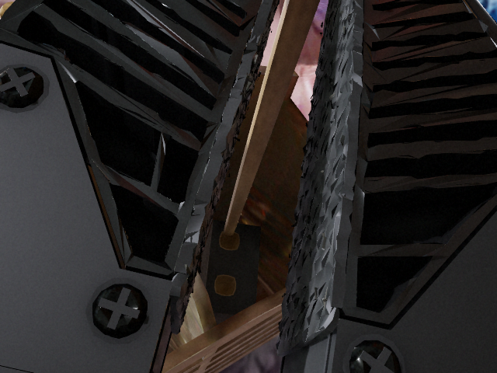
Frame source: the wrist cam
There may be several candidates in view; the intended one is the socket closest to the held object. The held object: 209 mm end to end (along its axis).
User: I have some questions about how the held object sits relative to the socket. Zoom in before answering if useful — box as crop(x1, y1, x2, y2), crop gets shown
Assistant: crop(180, 190, 280, 290)
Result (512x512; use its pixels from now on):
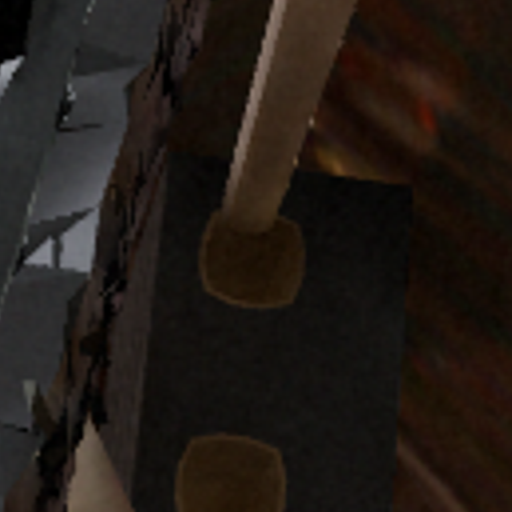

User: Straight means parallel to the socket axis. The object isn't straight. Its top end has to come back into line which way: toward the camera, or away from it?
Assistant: away

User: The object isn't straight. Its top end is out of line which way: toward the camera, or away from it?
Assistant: toward

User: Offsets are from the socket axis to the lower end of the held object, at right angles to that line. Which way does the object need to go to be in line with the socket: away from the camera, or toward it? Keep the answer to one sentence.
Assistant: It needs to go toward the camera.

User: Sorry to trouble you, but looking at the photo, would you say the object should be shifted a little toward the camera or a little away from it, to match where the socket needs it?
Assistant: toward

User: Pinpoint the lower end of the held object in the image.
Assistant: (249, 209)

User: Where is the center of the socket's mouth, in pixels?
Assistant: (252, 257)

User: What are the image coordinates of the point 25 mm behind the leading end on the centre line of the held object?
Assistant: (271, 139)

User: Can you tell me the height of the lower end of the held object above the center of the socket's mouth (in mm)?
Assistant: 3.4

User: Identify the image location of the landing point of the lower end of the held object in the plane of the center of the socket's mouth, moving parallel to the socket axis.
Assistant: (243, 223)
